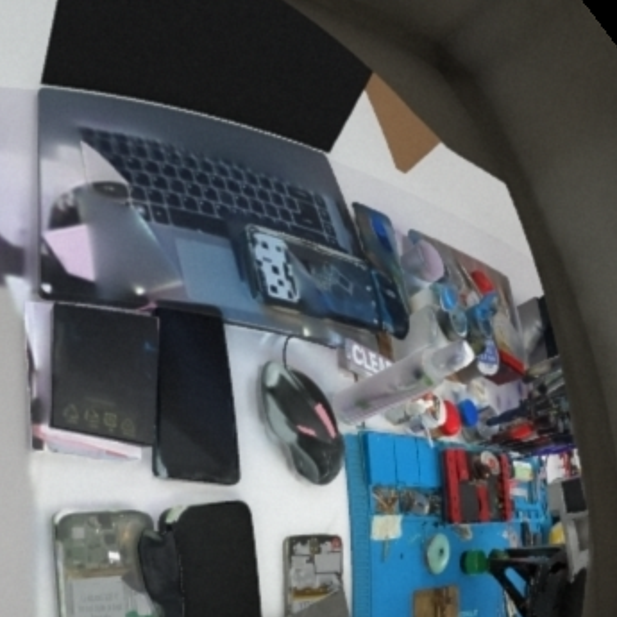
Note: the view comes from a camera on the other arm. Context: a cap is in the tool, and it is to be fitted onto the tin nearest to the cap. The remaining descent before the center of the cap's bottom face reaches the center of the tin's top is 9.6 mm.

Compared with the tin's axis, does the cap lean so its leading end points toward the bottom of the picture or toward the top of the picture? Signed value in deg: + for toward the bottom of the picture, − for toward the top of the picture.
-19

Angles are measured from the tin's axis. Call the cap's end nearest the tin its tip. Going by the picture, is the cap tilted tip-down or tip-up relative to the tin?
tip-up

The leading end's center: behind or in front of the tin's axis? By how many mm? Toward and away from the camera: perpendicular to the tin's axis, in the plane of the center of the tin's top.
Can't tell exactly from this view: somewhere between 7.0 mm behind and 24.0 mm behind. A closer look or another angle would help.

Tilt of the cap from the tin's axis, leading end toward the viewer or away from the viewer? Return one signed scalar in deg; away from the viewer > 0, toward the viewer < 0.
-4

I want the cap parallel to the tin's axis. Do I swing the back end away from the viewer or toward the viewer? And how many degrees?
4 degrees toward

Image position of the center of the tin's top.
[481, 561]

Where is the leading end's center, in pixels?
[492, 561]

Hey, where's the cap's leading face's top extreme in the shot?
[494, 547]

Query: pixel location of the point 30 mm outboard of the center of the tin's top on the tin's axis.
[502, 560]

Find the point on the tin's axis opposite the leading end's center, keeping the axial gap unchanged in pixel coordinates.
[487, 561]

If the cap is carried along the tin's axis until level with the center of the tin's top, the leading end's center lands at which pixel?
[485, 561]
